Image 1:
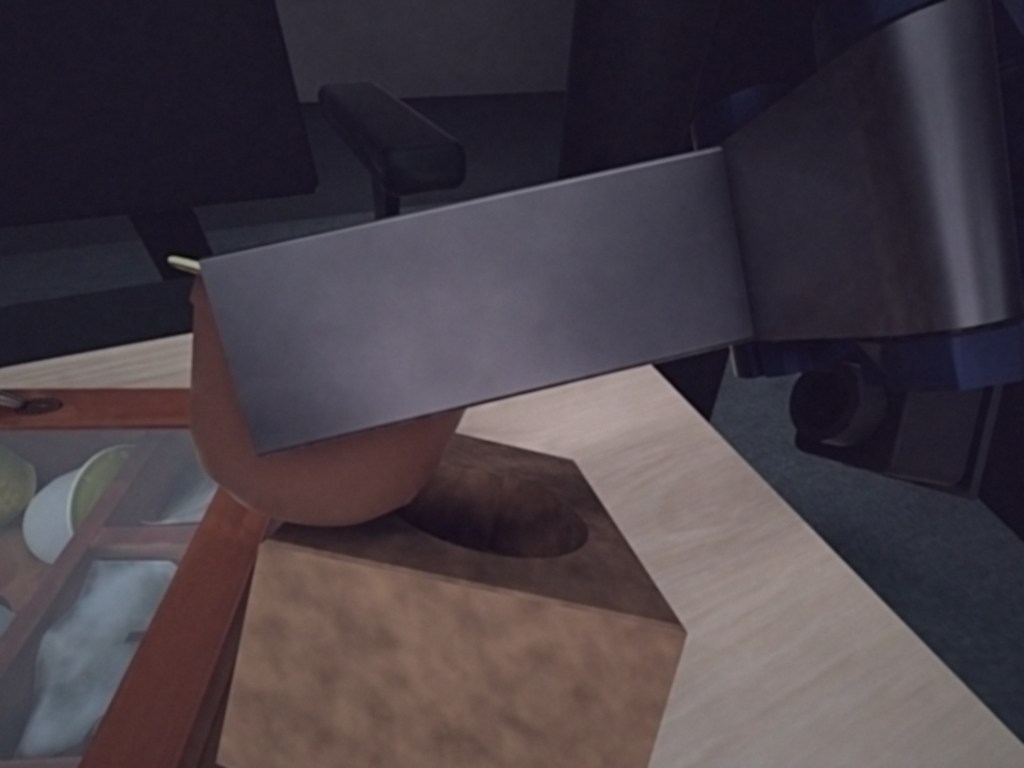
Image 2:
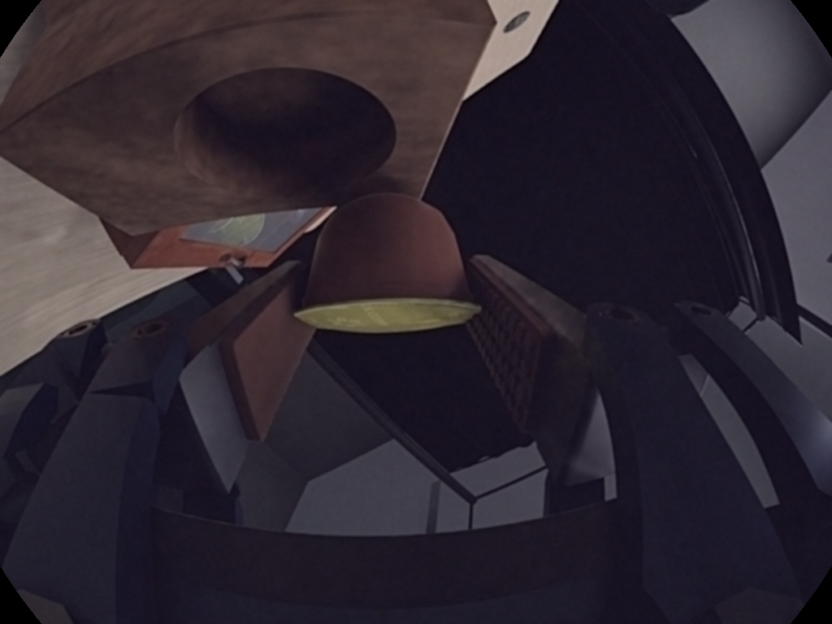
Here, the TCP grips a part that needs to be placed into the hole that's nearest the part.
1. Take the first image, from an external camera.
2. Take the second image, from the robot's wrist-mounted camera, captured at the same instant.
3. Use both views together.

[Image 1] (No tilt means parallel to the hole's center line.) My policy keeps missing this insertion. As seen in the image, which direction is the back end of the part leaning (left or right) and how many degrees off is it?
Right, 3 degrees

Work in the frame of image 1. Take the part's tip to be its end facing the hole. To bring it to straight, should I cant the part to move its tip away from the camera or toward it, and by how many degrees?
Tip away from the camera, 3°

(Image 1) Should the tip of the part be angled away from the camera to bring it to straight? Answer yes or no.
yes

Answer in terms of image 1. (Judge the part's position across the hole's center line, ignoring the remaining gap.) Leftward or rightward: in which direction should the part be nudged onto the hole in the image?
Rightward

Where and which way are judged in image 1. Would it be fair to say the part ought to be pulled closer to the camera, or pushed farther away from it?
pushed
